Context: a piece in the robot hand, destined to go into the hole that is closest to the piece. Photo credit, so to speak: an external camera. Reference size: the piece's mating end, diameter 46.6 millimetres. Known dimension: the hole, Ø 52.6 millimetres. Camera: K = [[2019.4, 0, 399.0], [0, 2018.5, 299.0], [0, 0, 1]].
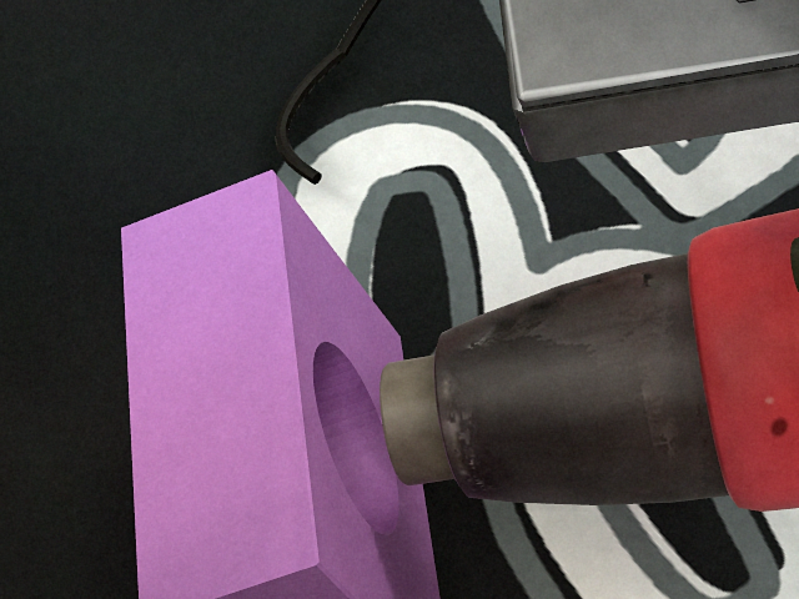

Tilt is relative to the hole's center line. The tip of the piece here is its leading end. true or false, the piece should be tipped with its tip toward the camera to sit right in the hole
false
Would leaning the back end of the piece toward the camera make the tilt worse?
No
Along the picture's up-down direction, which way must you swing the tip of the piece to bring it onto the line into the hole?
Downward
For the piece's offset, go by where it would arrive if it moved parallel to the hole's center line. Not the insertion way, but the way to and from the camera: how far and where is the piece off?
3 mm too close to the camera
